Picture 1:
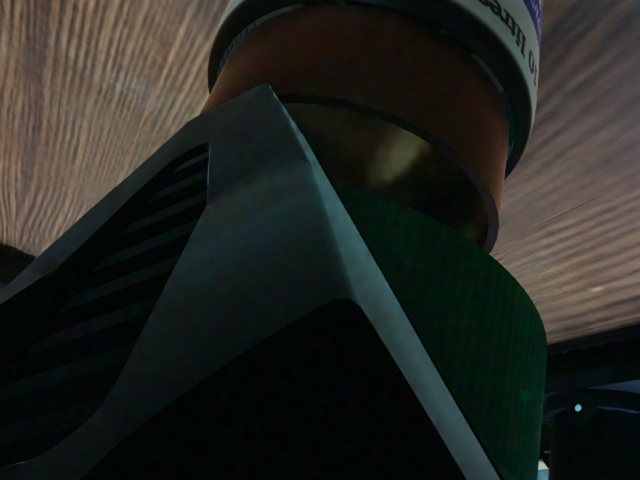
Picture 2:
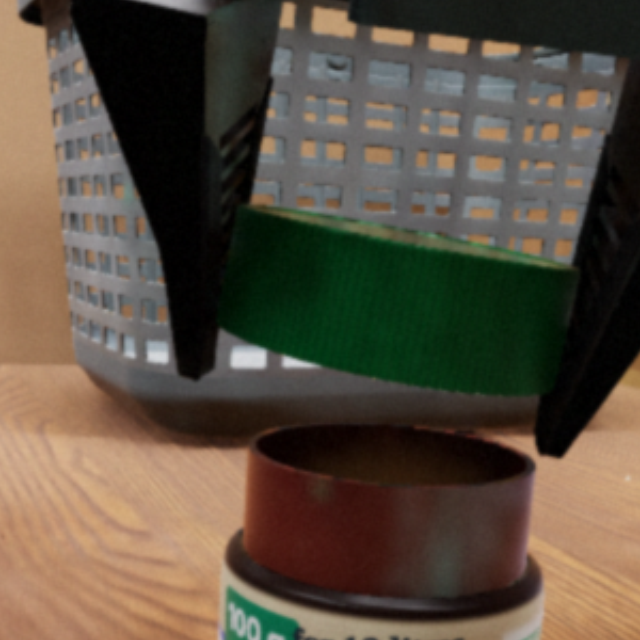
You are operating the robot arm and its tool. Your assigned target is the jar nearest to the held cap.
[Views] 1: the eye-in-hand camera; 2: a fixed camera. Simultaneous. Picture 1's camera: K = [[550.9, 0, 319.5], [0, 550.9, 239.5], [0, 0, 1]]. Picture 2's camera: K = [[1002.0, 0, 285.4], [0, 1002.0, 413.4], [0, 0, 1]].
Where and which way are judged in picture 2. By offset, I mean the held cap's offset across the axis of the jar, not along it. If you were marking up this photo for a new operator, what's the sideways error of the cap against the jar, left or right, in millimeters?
Left, 2.7 mm

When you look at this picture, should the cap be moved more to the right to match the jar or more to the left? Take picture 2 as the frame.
right

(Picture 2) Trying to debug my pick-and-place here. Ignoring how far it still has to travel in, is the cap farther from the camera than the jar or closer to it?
Closer

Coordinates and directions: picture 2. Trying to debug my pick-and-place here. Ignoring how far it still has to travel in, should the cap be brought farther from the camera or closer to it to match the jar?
Farther

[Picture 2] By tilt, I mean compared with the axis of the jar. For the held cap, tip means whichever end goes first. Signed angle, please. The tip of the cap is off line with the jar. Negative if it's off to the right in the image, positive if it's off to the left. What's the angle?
8°

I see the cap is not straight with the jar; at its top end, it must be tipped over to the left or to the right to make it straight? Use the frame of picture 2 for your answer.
It must be tipped to the left.

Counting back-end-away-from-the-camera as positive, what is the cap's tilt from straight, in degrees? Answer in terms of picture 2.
-2 degrees

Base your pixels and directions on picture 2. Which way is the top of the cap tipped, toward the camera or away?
toward
